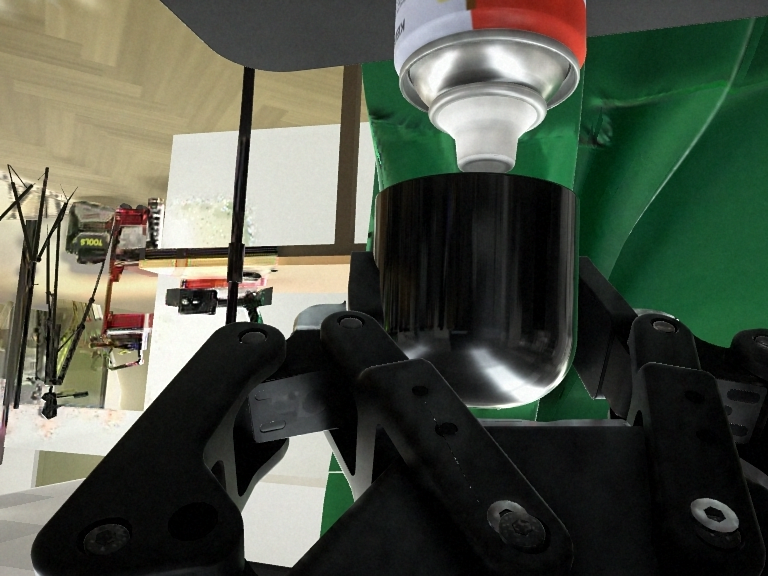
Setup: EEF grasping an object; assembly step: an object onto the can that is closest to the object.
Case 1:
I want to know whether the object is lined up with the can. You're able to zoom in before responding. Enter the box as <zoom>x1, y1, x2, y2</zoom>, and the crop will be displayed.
<zoom>310, 120, 660, 470</zoom>
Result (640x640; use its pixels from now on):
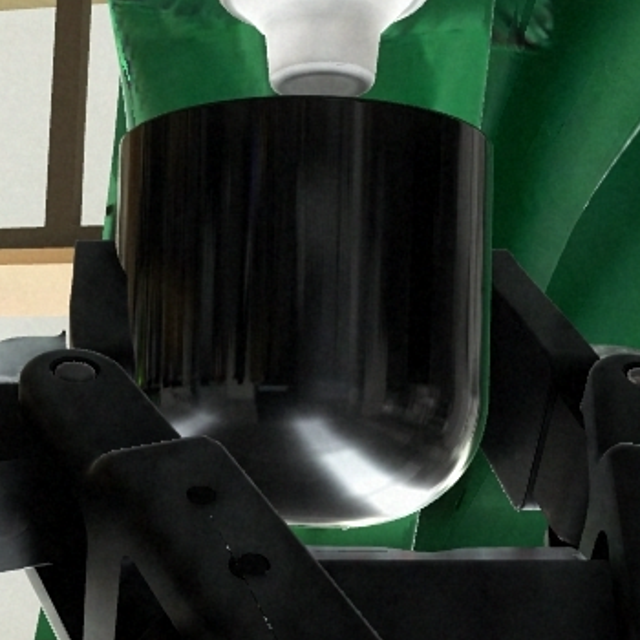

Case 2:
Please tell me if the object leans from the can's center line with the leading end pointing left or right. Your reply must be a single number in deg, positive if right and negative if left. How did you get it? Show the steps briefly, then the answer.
Leading end at [301, 155]
50 mm back along its center line: [292, 502]
If it were straight, that would be at [295, 503]
The difference has a component of 2.9 px left
At about 7.25 px/mm, that's 2.9 / 7.25 = 0.4 mm
Its rear end leans asin(0.4 / 50) = 0° that way
Final answer: 0

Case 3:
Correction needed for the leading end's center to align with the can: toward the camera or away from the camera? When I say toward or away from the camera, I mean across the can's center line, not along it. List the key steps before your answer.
Leading end at [301, 155], can at [321, 87]
Gap along the axis ≈ 11.6 mm
Pushed straight on, it lands at [303, 79]
Its miss has a component of 8.9 px toward the camera
Scale that way ≈ 2.31 px/mm
Offset = 8.9 / 2.31 = 3.9 mm
Final answer: Away
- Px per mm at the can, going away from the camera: 2.3
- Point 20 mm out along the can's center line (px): [319, 217]
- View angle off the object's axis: 74°
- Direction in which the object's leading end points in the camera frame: [0.05, -0.99, 0.15]
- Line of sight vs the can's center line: 71°
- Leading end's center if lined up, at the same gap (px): [320, 162]
